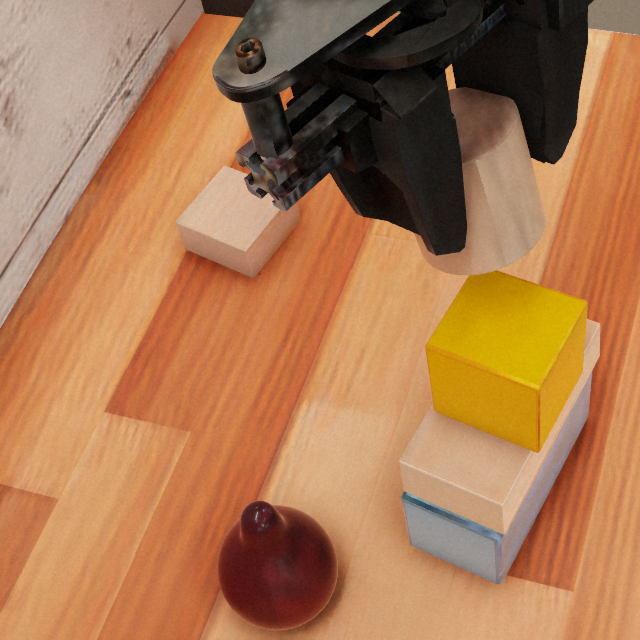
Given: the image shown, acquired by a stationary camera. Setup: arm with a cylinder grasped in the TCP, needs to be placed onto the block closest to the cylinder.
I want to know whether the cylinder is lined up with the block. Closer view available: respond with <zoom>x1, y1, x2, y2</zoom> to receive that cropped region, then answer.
<zoom>320, 100, 640, 420</zoom>
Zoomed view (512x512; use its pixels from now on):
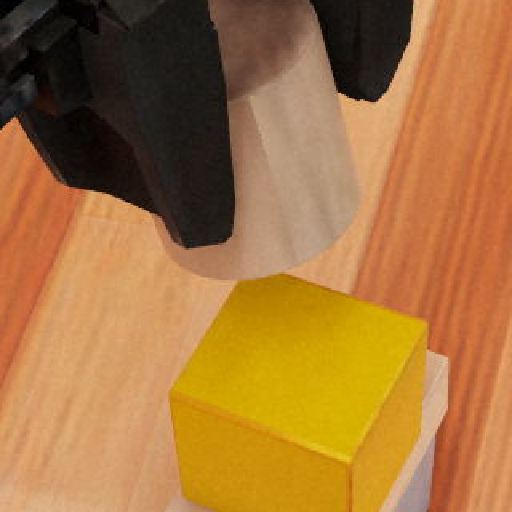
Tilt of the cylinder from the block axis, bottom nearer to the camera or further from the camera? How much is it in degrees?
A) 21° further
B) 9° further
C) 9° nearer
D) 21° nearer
C
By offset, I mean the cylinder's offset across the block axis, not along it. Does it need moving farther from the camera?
No.
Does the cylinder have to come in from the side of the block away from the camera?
Yes
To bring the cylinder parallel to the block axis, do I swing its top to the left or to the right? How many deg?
11° right
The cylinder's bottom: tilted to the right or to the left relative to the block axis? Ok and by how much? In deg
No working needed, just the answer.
11° right
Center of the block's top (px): (298, 356)
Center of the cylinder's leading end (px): (260, 212)
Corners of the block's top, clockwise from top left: (249, 257), (431, 319), (352, 465), (164, 393)
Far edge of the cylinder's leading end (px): (261, 148)
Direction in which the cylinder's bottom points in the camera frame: [0.32, 0.70, 0.64]
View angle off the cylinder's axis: 51°
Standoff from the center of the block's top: 19.6 mm
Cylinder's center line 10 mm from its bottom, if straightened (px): (257, 164)
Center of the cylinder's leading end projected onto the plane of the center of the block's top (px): (263, 297)
